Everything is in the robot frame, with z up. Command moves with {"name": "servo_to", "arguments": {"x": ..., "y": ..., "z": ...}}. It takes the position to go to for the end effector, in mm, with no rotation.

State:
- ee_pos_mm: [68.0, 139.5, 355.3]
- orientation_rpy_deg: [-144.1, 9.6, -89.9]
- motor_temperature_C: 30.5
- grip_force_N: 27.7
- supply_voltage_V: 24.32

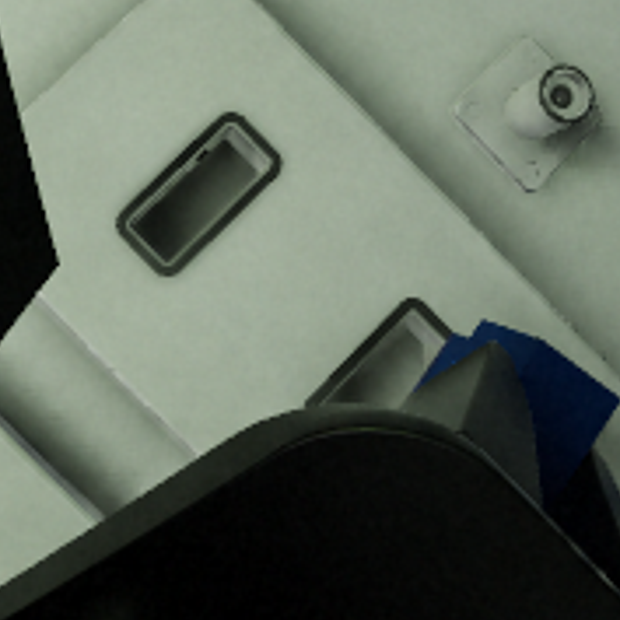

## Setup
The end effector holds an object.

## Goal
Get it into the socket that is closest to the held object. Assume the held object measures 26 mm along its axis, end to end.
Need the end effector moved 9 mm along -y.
{"name": "servo_to", "arguments": {"x": 68.0, "y": 130.5, "z": 355.3}}
